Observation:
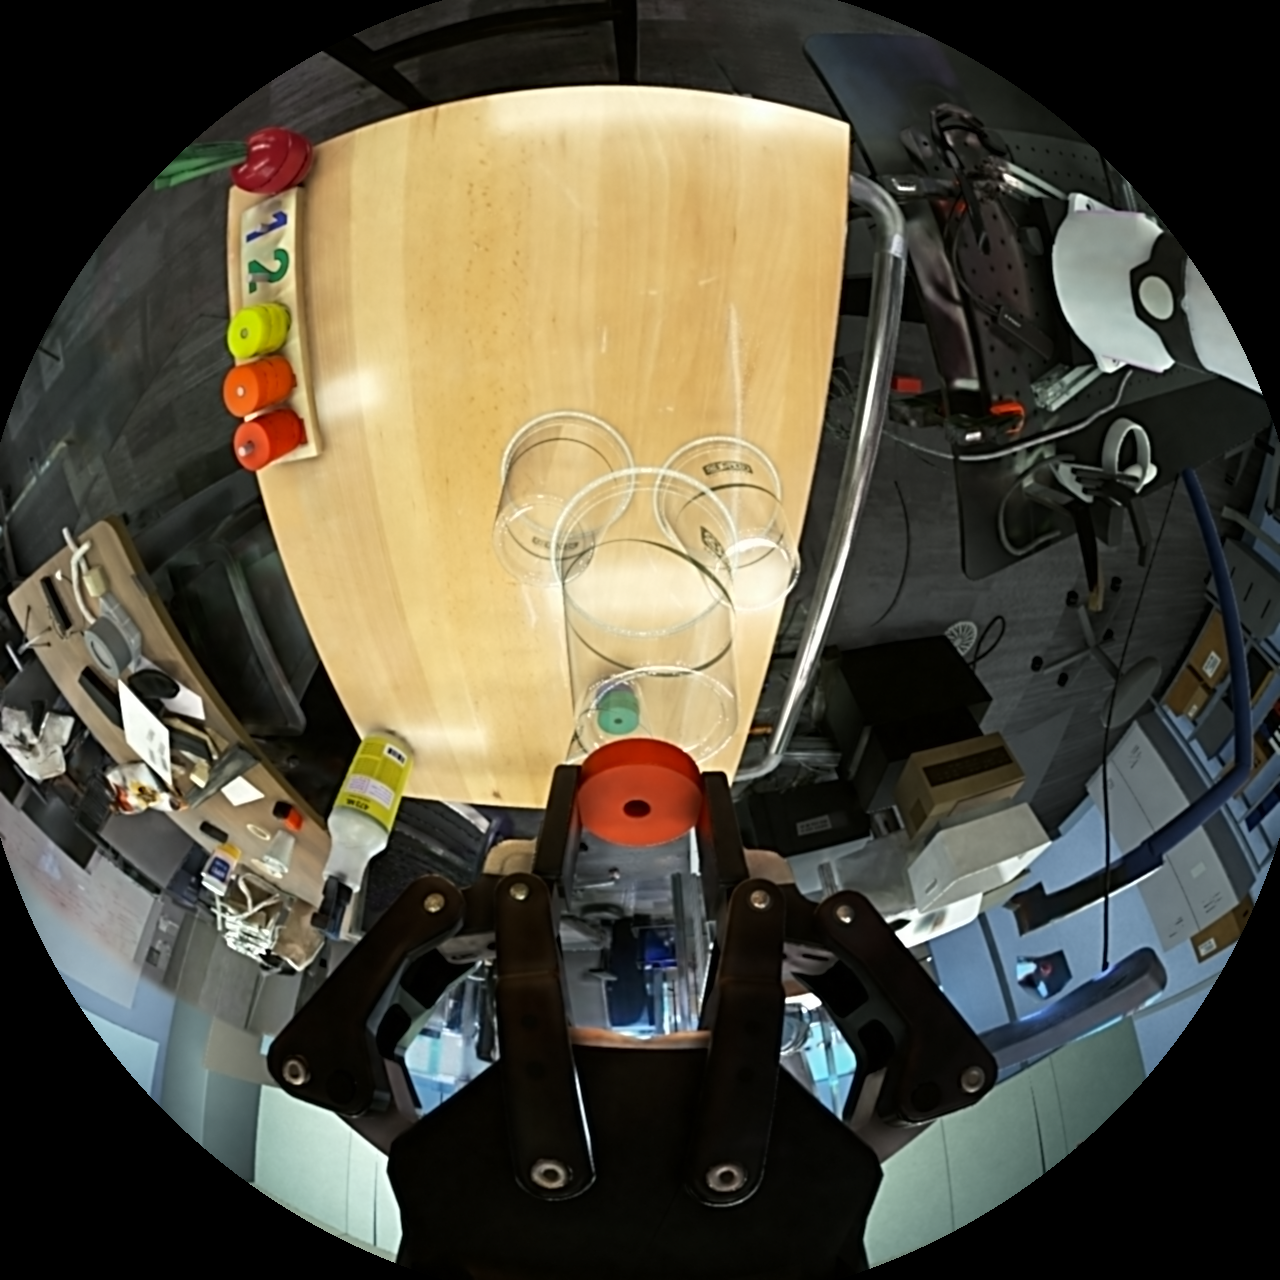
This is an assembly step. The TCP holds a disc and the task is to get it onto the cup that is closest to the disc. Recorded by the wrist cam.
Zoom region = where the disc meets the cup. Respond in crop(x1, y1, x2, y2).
crop(460, 590, 780, 910)
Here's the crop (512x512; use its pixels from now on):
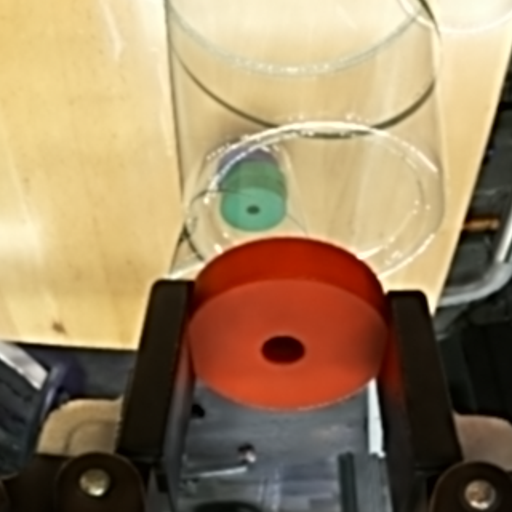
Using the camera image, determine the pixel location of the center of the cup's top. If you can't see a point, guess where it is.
x=316, y=207
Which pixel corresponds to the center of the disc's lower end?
x=286, y=309
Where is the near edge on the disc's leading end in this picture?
x=281, y=234
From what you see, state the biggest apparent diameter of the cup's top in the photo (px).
211 px
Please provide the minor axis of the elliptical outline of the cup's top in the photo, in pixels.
141 px
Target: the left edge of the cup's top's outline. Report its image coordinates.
x=209, y=211
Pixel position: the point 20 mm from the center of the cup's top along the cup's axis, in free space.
x=322, y=290
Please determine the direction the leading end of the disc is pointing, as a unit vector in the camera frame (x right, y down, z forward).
[0.00, -0.48, 0.88]
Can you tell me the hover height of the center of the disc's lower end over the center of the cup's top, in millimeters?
17.9 mm
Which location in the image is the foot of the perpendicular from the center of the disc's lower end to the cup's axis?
x=321, y=281
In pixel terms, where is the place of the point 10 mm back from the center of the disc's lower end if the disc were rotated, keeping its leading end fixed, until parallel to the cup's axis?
x=288, y=354
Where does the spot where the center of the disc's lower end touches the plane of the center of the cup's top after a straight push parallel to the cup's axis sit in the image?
x=284, y=236
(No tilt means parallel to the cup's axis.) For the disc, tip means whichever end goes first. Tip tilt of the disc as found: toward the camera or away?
As found, the tip is tilted 9° away from the camera.
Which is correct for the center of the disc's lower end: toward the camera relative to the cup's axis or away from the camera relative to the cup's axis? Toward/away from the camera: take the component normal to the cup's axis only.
away
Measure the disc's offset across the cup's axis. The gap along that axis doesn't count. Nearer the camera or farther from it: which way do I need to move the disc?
Nearer the camera.
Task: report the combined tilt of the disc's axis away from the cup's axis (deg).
9°
